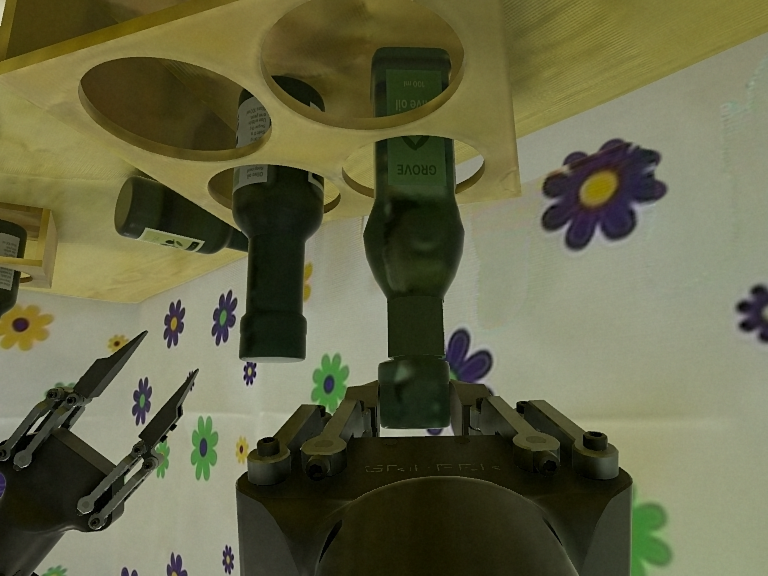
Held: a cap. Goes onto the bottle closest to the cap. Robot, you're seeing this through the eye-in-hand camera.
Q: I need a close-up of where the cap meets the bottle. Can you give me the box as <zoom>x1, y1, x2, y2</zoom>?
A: <zoom>380, 350, 490, 460</zoom>
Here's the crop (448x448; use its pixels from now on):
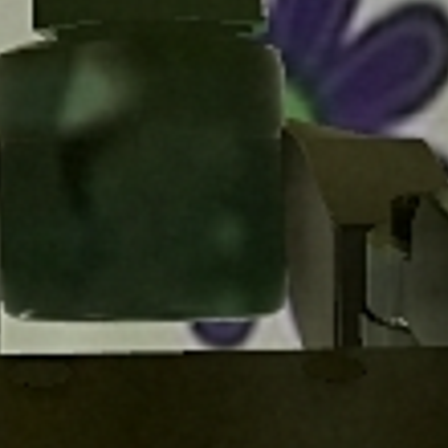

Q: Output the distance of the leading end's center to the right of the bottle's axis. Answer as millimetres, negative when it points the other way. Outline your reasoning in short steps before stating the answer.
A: Leading end at (135,44), bottle at (152,31)
Gap along the axis ≈ 1.2 mm
Pushed straight on, it lands at (135,33)
Its miss has a component of 16.8 px to the left
Scale that way ≈ 9.18 px/mm
Offset = 16.8 / 9.18 = 1.8 mm
So: -1.8

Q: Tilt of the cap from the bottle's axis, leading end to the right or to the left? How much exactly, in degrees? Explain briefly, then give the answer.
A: Leading end at (135,44)
20 mm back along its center line: (141,232)
If it were straight, that would be at (141,232)
The difference has a component of 0.3 px to the right
At about 9.35 px/mm, that's 0.3 / 9.35 = 0.0 mm
Its back end leans asin(0.0 / 20) = 0° that way
So: 0°

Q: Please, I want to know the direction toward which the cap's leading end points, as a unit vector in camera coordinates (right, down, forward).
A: [-0.02, -0.97, 0.23]

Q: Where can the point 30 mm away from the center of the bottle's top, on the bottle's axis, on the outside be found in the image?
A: (161,318)
